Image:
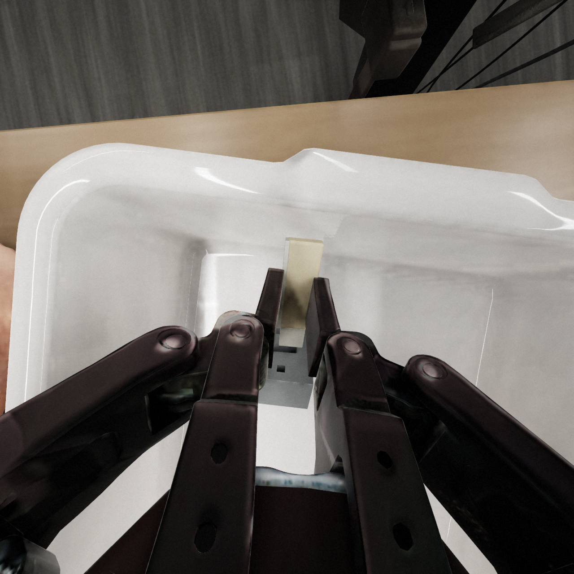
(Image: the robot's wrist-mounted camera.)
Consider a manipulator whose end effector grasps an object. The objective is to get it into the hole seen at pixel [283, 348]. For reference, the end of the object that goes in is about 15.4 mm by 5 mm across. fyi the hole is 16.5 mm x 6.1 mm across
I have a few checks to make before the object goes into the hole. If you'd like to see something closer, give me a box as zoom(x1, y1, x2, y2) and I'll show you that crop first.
zoom(200, 210, 420, 430)
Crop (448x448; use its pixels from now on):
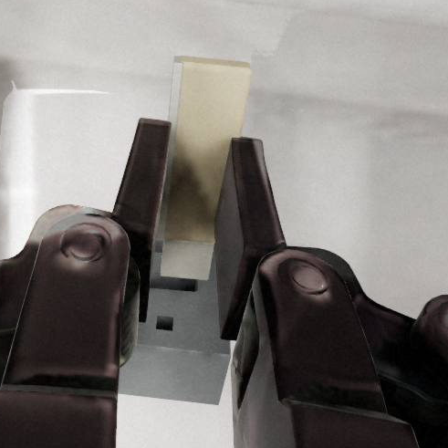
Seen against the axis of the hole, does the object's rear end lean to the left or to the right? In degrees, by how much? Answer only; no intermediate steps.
Left, 1 degree
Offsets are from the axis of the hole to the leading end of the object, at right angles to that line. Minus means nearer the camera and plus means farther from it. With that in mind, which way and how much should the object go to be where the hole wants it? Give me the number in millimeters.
+10.1 mm
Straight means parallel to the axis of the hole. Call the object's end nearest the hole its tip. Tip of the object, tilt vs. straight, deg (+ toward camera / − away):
3°
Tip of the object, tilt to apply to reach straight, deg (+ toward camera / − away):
-3°
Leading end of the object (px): [184, 274]
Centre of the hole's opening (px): [168, 282]
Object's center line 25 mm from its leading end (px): [195, 191]
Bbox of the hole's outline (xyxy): [139, 271, 198, 291]
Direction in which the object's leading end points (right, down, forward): [-0.09, 0.86, 0.50]
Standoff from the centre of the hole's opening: 14.4 mm
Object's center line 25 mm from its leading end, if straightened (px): [196, 195]
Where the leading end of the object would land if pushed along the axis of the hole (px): [178, 312]
